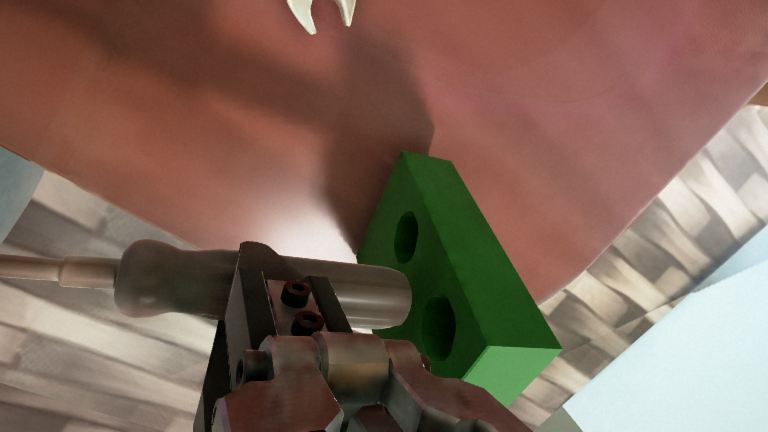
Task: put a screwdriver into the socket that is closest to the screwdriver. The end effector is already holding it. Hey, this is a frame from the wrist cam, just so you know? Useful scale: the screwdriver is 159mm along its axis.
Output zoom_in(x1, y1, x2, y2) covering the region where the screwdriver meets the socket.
zoom_in(130, 62, 500, 432)
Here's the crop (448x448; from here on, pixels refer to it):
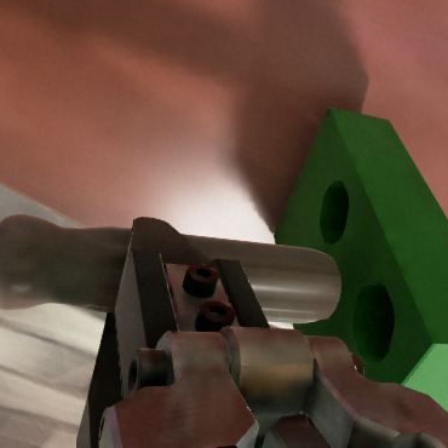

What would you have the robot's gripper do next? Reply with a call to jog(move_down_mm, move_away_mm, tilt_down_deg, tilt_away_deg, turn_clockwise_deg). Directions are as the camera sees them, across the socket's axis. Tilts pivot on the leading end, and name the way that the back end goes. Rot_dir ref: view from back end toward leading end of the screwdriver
jog(8.2, -10.4, 0, 6, 0)

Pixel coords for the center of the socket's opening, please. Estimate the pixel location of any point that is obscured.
(372, 321)

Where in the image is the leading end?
(330, 287)

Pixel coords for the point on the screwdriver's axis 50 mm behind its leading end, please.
(152, 272)

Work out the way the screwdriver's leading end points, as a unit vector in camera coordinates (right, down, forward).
[0.87, 0.16, 0.46]

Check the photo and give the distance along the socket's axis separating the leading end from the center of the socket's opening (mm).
8 mm

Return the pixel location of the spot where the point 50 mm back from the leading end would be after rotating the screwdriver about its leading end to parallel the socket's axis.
(148, 271)

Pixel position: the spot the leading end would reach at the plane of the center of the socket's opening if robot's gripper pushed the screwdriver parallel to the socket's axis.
(355, 289)
